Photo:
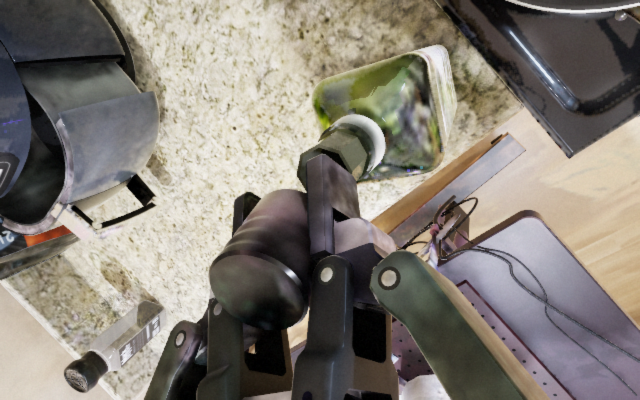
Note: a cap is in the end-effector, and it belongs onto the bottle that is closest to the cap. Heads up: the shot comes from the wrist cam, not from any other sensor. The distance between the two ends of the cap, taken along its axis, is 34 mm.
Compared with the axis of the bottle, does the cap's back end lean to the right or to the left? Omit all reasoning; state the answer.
right
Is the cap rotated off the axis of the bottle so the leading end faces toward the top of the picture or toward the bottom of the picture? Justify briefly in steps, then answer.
Leading end at (294, 226)
30 mm back along its center line: (262, 284)
If it were straight, that would be at (252, 271)
The difference has a component of 12.6 px toward the bottom of the picture
At about 2.88 px/mm, that's 12.6 / 2.88 = 4.4 mm
Its back end leans asin(4.4 / 30) = 8° that way, so its leading end points toward the top of the picture
=> up
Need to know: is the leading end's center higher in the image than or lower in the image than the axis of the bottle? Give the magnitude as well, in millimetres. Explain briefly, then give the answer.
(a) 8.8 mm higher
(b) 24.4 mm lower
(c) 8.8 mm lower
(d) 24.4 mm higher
Leading end at (294, 226), bottle at (323, 173)
Gap along the axis ≈ 33.8 mm
Pushed straight on, it lands at (326, 192)
Its miss has a component of 19.1 px toward the bottom of the picture
Scale that way ≈ 2.18 px/mm
Offset = 19.1 / 2.18 = 8.8 mm
=> c
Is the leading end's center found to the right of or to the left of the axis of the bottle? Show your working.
Leading end at (294, 226), bottle at (323, 173)
Gap along the axis ≈ 33.8 mm
Pushed straight on, it lands at (326, 192)
Its miss has a component of 2.8 px to the right
Scale that way ≈ 2.21 px/mm
Offset = 2.8 / 2.21 = 1.3 mm
=> right
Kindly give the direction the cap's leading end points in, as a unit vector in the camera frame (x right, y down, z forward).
[0.27, -0.51, 0.82]
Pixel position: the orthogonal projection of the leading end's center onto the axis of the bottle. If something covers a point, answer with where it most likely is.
(290, 203)
